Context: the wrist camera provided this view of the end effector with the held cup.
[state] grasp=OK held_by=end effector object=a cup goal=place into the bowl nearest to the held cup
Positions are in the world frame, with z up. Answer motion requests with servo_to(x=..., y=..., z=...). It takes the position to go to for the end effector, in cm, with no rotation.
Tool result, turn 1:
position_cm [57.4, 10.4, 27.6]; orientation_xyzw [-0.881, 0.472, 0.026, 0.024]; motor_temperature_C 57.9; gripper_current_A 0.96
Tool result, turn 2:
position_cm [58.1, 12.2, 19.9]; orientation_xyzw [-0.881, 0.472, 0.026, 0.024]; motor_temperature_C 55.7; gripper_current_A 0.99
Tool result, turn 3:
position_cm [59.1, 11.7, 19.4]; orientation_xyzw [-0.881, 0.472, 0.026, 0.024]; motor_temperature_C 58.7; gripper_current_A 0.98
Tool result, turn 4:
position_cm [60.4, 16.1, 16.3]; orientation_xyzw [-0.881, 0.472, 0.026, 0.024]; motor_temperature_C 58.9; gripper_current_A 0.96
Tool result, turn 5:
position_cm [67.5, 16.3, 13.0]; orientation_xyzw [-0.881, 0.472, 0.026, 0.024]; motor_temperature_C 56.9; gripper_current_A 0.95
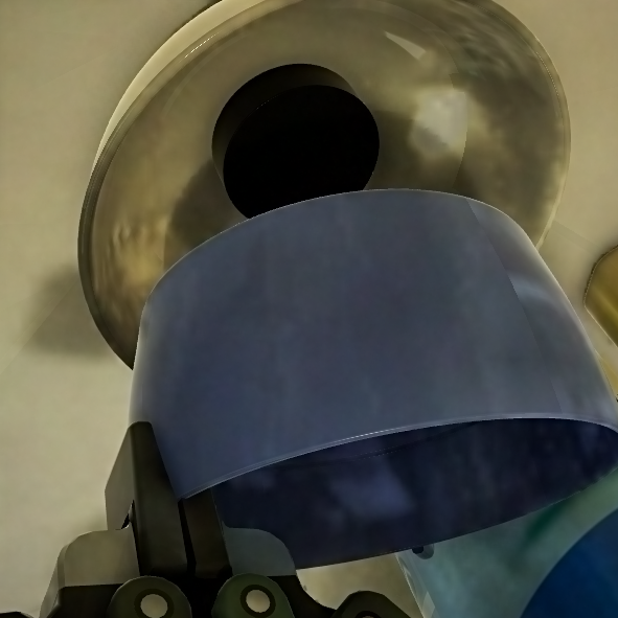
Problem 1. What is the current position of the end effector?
[67.5, 16.3, 13.0]
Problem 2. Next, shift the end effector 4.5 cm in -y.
servo_to(x=67.5, y=11.8, z=13.0)
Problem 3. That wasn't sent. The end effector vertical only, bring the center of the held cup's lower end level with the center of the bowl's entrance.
servo_to(x=67.5, y=16.3, z=10.2)
